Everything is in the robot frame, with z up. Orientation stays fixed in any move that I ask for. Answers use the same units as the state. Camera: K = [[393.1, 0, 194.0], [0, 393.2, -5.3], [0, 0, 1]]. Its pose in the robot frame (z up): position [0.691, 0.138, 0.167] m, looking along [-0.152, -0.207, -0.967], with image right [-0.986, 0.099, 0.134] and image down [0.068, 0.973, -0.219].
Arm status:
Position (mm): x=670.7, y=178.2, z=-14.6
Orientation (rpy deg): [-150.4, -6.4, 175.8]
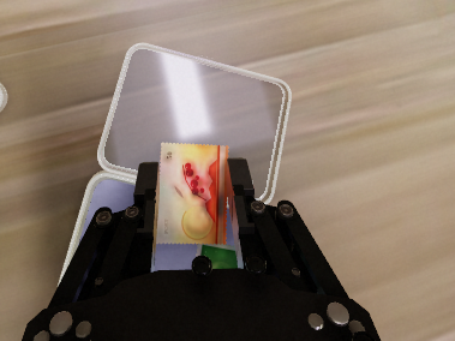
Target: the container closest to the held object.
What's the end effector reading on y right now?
178.2 mm
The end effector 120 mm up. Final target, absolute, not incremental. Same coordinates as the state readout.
x=670.7, y=178.2, z=105.4
